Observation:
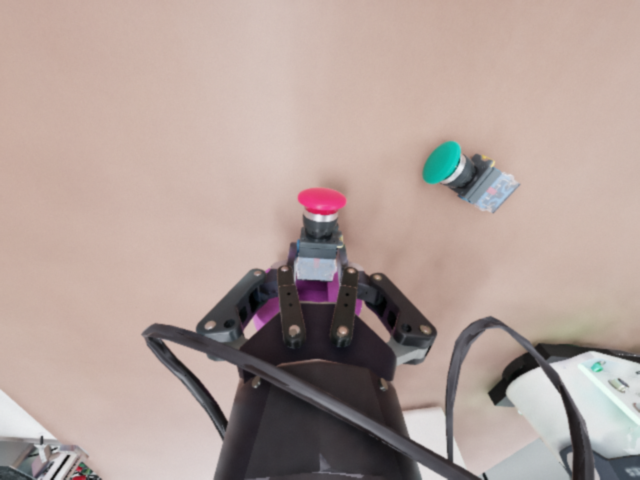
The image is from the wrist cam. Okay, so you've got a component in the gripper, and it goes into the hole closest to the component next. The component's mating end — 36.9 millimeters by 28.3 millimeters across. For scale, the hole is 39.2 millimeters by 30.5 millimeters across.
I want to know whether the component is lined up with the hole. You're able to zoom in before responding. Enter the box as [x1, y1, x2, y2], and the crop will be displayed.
[250, 160, 410, 320]
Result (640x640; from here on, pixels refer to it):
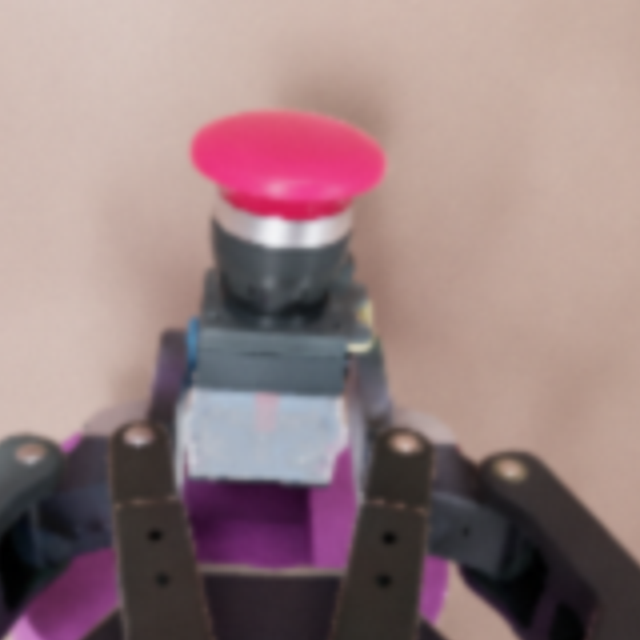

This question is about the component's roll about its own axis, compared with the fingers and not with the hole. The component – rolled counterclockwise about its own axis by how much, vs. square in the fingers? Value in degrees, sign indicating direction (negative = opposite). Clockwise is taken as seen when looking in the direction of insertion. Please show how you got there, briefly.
Across its leading end, its midline runs from (191, 445) to (324, 453)
Square in the fingers, that would run from (191, 444) to (324, 453)
So it's rolled about 1° counterclockwise
Answer: 1

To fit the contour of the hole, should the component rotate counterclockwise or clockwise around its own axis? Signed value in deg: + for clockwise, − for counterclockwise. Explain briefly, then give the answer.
Across its leading end, its midline runs from (191, 445) to (324, 453)
Matched to the hole, that would run from (191, 444) to (324, 453)
So it's rolled about 1° counterclockwise
Answer: 1

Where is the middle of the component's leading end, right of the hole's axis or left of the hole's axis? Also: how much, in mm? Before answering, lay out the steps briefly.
Leading end at (258, 449), hole at (231, 523)
Gap along the axis ≈ 15.7 mm
Pushed straight in, it lands at (252, 498)
Its miss has a component of 18.2 px right
Scale that way ≈ 4.08 px/mm
Offset = 18.2 / 4.08 = 4.5 mm
Answer: Right, 4.5 mm

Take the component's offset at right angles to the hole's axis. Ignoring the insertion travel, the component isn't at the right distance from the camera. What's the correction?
Bring it closer to the camera.

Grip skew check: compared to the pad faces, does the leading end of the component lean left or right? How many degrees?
Left, 3 degrees
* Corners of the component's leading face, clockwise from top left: (195, 410), (320, 417), (328, 492), (187, 484)
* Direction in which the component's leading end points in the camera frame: [-0.09, 0.86, 0.51]
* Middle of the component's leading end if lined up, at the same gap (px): (236, 473)
